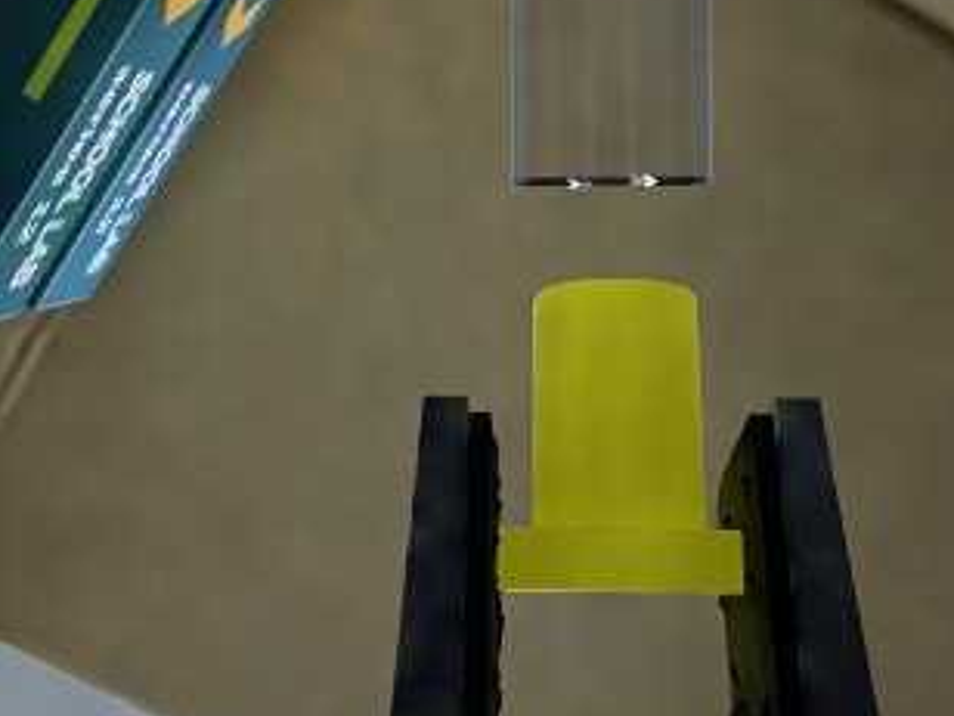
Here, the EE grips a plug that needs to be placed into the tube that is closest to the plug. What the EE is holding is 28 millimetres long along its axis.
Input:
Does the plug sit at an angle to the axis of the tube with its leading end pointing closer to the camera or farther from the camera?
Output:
Farther

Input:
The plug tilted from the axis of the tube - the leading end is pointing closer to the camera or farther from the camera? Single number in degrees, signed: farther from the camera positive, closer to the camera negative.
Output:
17

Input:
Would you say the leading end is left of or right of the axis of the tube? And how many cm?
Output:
0.0 cm

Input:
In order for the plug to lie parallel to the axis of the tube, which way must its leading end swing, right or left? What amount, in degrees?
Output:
1° right

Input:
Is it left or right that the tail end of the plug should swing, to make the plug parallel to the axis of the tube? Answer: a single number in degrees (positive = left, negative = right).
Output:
1
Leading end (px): (614, 296)
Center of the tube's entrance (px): (610, 185)
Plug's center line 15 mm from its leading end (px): (617, 447)
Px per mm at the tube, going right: 10.6
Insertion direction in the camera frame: [-0.01, -1.00, -0.04]
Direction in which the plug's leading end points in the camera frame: [0.01, -0.97, 0.26]
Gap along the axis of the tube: 1.1 cm
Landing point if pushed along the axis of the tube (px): (614, 186)
